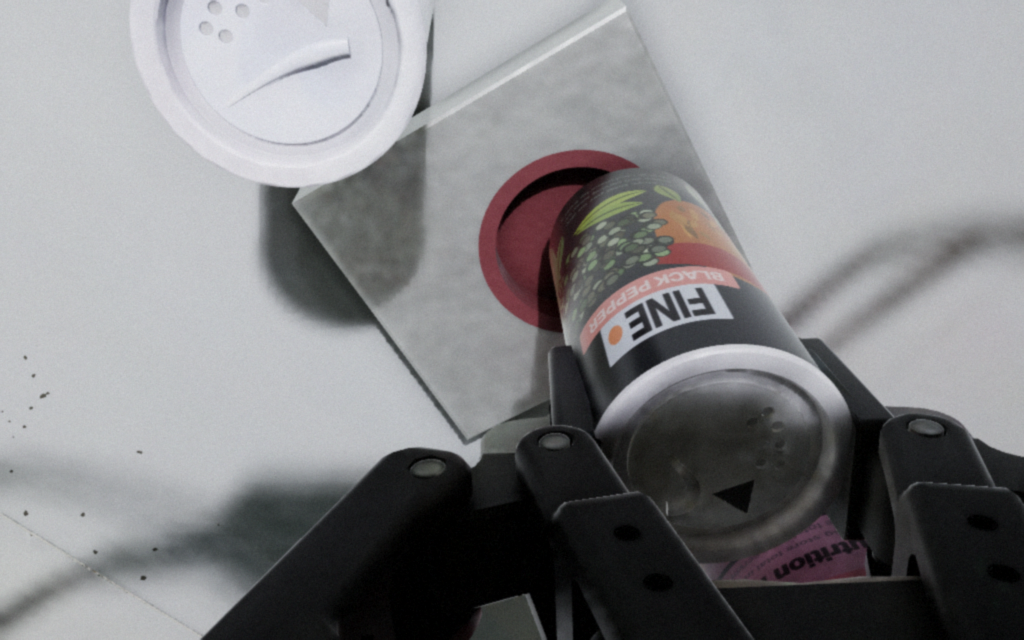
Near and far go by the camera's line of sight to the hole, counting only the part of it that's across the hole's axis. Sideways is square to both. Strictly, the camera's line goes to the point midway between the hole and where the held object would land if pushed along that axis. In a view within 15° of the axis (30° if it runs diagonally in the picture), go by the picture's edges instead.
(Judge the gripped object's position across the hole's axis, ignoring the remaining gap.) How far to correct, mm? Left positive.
13 mm
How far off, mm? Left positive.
-13 mm
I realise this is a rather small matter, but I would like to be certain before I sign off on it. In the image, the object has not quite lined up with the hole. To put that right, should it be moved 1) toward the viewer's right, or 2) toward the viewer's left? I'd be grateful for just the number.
2
